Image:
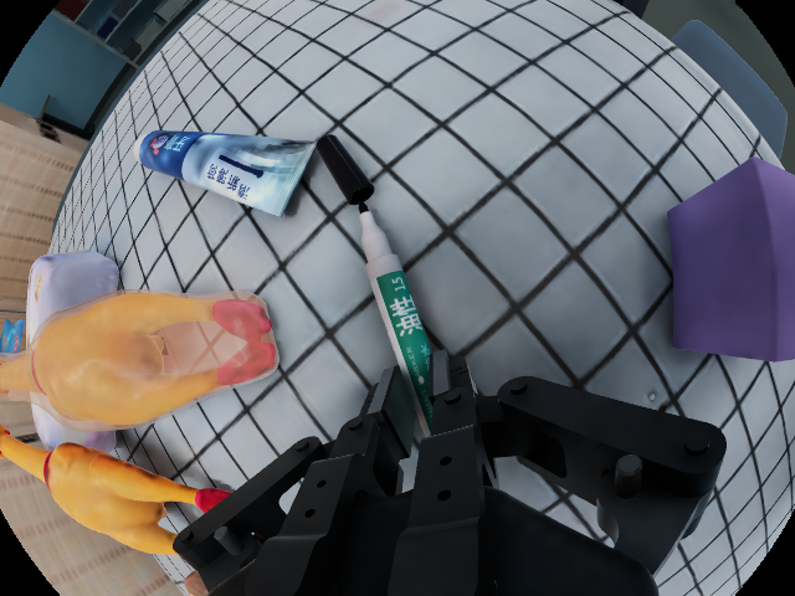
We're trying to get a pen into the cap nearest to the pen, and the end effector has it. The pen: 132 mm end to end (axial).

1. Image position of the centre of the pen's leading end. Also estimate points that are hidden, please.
(360, 201)
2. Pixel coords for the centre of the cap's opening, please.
(361, 195)
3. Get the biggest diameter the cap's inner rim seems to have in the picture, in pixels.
24 px
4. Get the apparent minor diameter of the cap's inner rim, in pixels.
12 px
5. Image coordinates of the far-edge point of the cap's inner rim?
(364, 200)
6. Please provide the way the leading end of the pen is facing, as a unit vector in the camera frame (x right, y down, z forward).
[-0.33, -0.93, 0.16]
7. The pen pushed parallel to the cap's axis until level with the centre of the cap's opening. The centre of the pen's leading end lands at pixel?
(356, 195)
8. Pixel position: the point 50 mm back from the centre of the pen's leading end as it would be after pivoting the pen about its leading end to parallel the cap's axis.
(417, 289)
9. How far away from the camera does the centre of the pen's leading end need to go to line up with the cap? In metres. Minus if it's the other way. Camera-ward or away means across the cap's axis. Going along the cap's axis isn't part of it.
0.0022
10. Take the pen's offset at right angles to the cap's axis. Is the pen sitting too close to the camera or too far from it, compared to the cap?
Too close
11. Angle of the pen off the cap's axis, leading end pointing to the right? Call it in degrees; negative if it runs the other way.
12
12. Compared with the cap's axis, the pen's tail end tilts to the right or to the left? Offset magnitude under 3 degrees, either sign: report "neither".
Left
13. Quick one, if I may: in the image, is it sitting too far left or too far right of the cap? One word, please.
left
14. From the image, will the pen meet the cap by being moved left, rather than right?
No
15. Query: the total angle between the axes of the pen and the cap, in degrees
12 degrees
